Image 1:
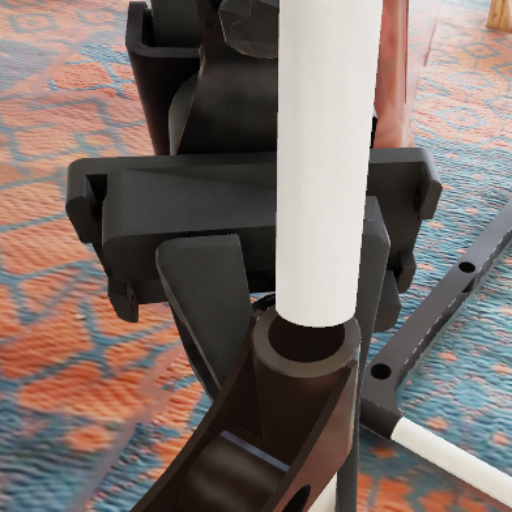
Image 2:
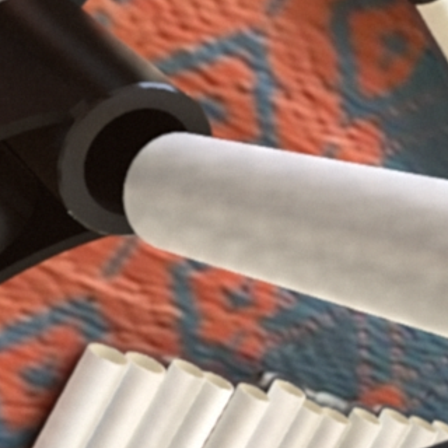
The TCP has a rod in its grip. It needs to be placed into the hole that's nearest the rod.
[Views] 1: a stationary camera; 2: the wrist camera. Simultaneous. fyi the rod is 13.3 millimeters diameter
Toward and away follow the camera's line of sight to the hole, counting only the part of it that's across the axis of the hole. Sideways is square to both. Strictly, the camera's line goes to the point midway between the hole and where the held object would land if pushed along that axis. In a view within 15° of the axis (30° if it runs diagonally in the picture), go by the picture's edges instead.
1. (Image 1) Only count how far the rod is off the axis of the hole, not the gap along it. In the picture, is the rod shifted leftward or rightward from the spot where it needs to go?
It's shifted rightward.

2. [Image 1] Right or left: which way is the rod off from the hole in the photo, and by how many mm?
Right, 1.5 mm

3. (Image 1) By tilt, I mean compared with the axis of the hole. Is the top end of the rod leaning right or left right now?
Right

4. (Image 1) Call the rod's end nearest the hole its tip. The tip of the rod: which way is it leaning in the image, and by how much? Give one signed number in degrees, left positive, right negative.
2°

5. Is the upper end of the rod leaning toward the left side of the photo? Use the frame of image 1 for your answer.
No

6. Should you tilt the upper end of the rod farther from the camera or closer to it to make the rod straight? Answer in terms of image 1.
closer
